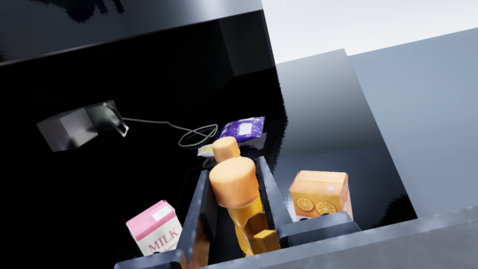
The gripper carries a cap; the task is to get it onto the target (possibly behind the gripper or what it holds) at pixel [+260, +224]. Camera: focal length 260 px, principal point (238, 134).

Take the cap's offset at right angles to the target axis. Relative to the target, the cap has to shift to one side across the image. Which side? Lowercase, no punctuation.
right

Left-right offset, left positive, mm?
7 mm

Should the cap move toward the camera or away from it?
toward

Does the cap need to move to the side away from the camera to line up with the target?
No

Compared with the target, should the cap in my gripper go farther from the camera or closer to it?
It should go closer to the camera.
